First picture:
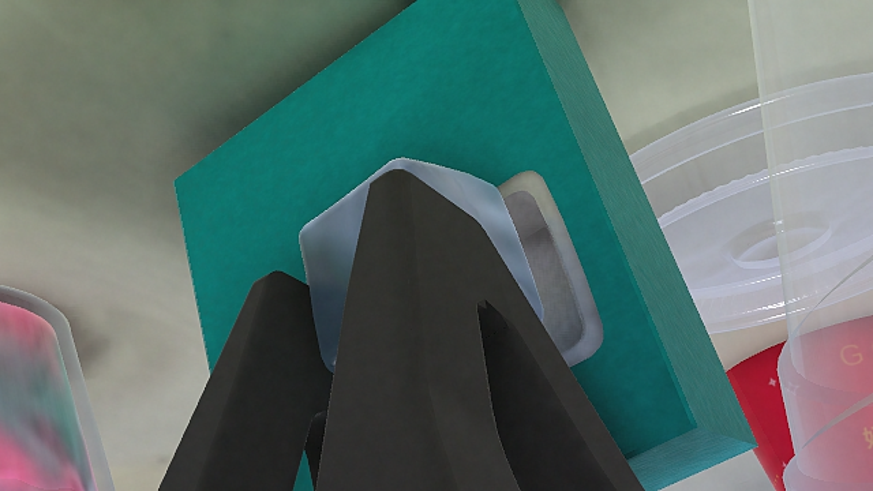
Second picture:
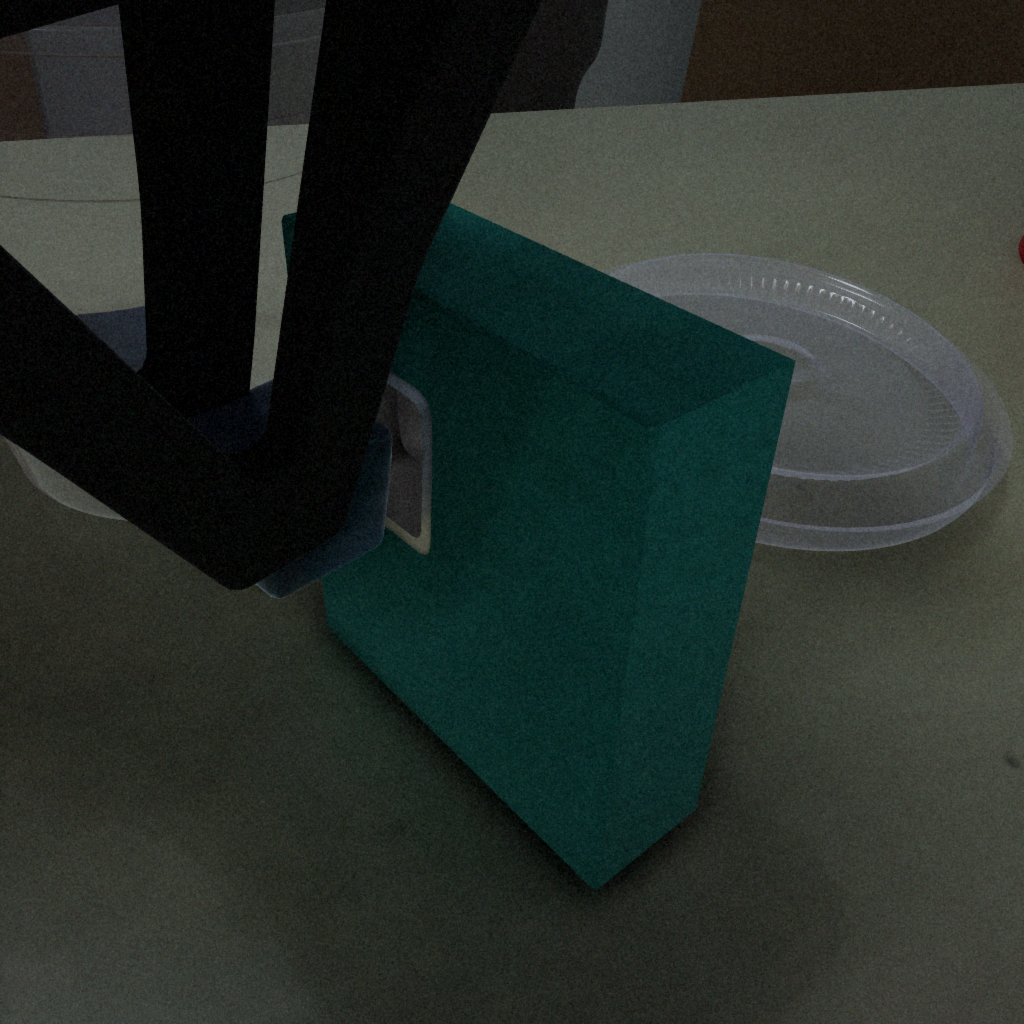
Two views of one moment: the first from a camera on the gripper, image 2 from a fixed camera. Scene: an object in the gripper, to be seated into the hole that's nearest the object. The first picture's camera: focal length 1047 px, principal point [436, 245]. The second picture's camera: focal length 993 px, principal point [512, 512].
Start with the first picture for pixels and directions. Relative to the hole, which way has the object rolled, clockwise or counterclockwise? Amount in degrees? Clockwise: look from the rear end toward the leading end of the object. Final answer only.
clockwise, 3 deg
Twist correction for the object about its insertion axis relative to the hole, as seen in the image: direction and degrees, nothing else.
counterclockwise 3°
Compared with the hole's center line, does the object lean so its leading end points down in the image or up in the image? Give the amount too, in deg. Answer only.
up, 6 deg
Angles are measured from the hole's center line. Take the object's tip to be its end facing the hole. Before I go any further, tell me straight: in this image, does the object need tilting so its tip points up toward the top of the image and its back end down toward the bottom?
No
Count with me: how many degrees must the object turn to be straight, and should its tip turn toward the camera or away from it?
4 degrees, away from the camera.
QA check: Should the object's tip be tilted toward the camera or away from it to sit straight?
The tip should be tilted 4° away from the camera.
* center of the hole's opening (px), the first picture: [484, 299]
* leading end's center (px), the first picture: [469, 287]
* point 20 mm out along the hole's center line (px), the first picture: [381, 257]
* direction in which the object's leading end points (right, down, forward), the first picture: [0.65, 0.17, 0.74]
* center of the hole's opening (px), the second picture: [372, 443]
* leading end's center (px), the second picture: [347, 455]
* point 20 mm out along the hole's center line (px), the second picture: [226, 502]
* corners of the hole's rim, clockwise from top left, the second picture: [319, 337], [421, 406], [425, 549], [332, 473]
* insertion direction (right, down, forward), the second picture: [0.76, -0.37, 0.54]
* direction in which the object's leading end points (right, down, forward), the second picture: [0.66, -0.41, 0.62]
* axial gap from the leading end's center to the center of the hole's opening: 4 mm
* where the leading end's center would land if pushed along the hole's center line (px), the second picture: [371, 445]
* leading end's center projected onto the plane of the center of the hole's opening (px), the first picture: [486, 294]
